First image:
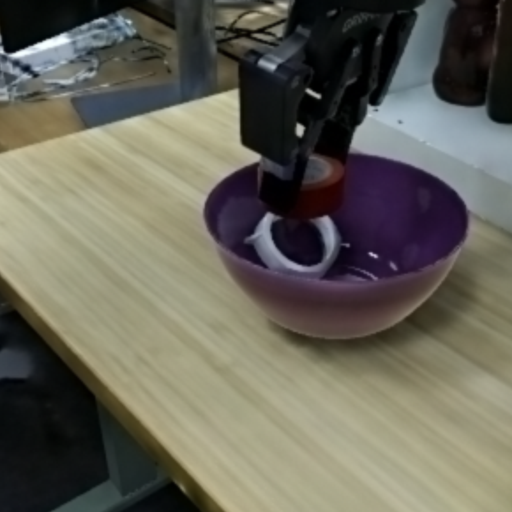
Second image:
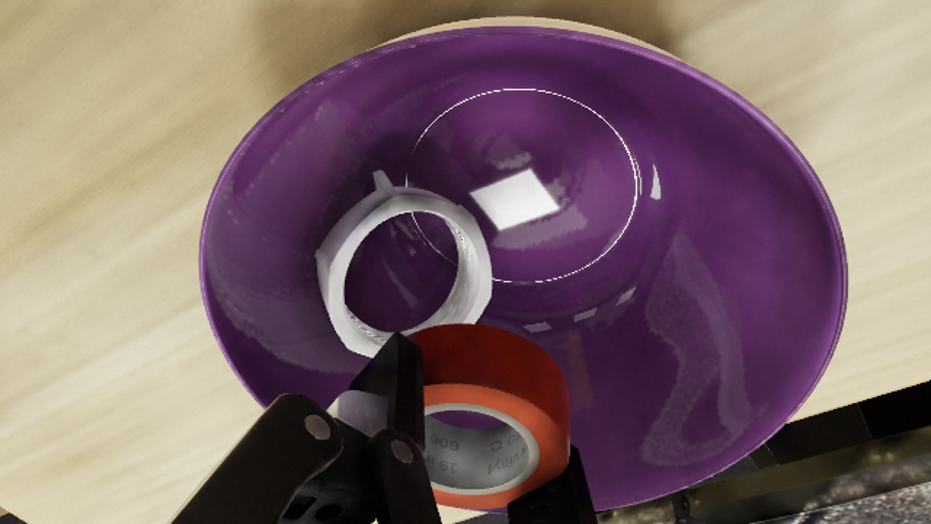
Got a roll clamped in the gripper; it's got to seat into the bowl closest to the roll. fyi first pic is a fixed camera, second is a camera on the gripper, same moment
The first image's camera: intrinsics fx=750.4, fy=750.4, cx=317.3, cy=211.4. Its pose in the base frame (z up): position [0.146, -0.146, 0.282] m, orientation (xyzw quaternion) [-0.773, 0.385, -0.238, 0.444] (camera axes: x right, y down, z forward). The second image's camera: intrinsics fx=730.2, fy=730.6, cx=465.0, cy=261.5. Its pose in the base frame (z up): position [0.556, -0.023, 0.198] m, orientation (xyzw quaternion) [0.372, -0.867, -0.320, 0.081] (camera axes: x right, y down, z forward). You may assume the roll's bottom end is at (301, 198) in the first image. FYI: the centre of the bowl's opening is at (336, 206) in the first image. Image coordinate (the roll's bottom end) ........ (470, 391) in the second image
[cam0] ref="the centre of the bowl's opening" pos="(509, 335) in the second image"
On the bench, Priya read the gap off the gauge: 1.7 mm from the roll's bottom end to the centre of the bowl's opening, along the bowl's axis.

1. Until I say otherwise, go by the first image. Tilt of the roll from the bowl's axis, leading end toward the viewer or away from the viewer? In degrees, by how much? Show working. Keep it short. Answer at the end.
If it were straight, the roll would be seen about 62° from end-on
It's seen about 61° from end-on
Its tail end leans 62 - 61 = 1° toward the viewer, so its leading end points away from the viewer
Answer: Away, 1 degree
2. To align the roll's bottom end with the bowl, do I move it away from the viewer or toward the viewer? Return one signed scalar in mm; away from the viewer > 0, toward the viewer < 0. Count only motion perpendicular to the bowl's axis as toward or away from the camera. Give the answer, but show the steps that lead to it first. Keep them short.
The first image: leading end at (301, 198), bowl at (336, 206)
The second image: leading end at (470, 391), bowl at (509, 335)
Let g be the gap along the axis, d the offset away from the first image's camera, and s the offset to the right in the first image
s ≈ -20.8 mm
In the first image it looks 4.1 mm out along the axis: 0.87 g + 0.49 d + 0.01 s = 4.1
In the second image it looks -9.1 mm across the axis (right is positive): -0.99 d + 0.15 s = -9.1
Solving: g = 1.5 mm, d = 6.0 mm
Answer: -6.0
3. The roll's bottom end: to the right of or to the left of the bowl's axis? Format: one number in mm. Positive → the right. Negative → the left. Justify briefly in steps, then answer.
Leading end at (301, 198), bowl at (336, 206)
Gap along the axis ≈ 1.7 mm
Pushed straight in, it lands at (301, 200)
Its miss has a component of 35.1 px to the left
Scale that way ≈ 1.69 px/mm
Offset = 35.1 / 1.69 = 20.8 mm
Answer: -20.8
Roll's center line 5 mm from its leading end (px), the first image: (301, 190)
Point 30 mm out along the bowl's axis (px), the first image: (338, 160)
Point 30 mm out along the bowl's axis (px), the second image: (502, 432)
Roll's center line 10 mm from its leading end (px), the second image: (467, 421)
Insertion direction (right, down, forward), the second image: [0.10, -0.62, 0.78]
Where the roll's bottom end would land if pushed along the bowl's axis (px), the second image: (471, 386)
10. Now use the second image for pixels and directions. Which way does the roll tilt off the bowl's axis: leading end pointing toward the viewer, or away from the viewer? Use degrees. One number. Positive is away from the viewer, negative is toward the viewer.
-1
